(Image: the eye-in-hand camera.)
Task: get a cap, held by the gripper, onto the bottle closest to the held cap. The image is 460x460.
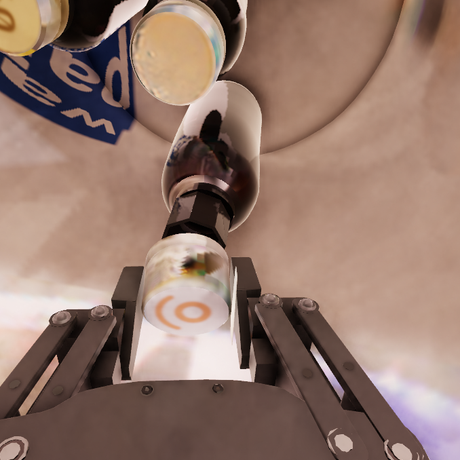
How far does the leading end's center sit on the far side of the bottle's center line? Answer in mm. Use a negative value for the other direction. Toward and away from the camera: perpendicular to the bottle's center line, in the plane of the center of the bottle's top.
-0.3
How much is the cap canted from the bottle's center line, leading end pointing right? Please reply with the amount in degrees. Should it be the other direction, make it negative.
-10
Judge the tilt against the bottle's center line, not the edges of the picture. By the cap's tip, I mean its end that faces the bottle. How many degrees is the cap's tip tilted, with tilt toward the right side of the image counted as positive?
-10°
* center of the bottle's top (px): [192, 244]
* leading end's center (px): [187, 264]
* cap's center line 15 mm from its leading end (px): [187, 297]
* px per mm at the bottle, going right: 2.5
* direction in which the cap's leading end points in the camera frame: [-0.03, -0.69, 0.73]
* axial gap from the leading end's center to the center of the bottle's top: 11.4 mm
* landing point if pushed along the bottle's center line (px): [193, 243]
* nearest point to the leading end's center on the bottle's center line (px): [187, 265]
